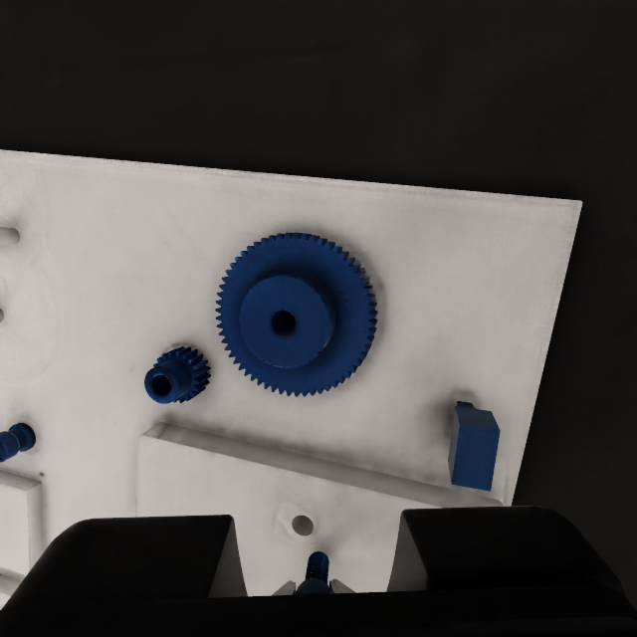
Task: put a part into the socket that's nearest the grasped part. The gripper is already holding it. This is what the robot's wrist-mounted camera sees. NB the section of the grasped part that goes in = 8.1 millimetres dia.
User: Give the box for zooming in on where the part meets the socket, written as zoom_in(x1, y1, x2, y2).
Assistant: zoom_in(220, 460, 390, 630)
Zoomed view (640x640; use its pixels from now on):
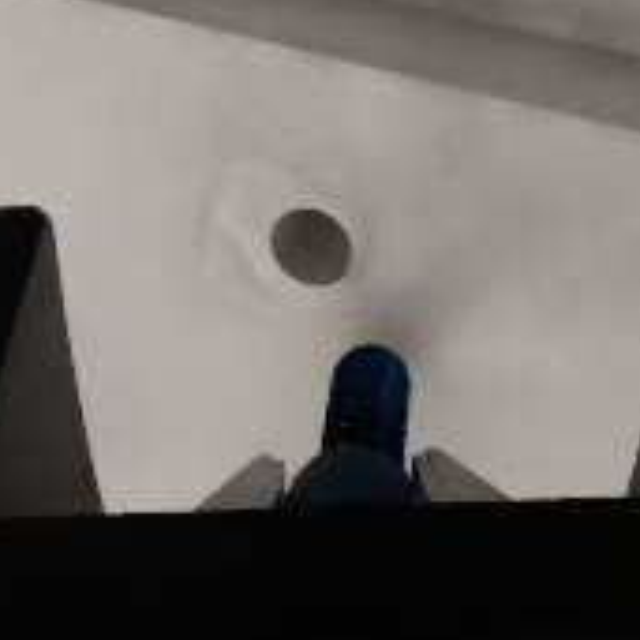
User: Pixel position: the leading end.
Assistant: [371, 380]
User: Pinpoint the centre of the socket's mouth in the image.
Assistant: [310, 247]
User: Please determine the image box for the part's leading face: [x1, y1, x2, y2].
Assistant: [332, 341, 410, 419]
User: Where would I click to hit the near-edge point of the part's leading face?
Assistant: [383, 343]
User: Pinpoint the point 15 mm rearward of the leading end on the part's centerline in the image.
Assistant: [359, 475]
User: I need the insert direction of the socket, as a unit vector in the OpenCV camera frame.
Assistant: [0.23, -0.17, 0.96]
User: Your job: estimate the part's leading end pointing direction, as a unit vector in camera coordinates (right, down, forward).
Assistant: [0.07, 0.00, 1.00]
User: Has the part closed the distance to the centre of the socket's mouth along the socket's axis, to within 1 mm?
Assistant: No
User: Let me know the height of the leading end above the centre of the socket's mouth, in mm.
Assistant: 5 mm
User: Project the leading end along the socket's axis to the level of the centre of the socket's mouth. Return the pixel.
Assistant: [381, 348]
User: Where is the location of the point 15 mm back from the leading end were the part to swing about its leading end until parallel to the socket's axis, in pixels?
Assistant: [335, 498]
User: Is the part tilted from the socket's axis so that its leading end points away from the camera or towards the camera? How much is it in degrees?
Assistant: Away, 12°
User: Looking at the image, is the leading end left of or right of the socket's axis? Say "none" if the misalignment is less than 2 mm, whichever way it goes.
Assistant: Right
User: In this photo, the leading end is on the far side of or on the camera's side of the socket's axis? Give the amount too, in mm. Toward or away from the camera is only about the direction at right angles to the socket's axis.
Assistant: Far side, 8 mm
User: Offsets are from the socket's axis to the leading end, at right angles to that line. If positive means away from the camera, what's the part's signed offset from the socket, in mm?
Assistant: +8 mm
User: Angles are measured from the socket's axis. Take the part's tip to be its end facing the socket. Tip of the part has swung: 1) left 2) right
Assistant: 1
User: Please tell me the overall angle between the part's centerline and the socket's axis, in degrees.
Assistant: 13°
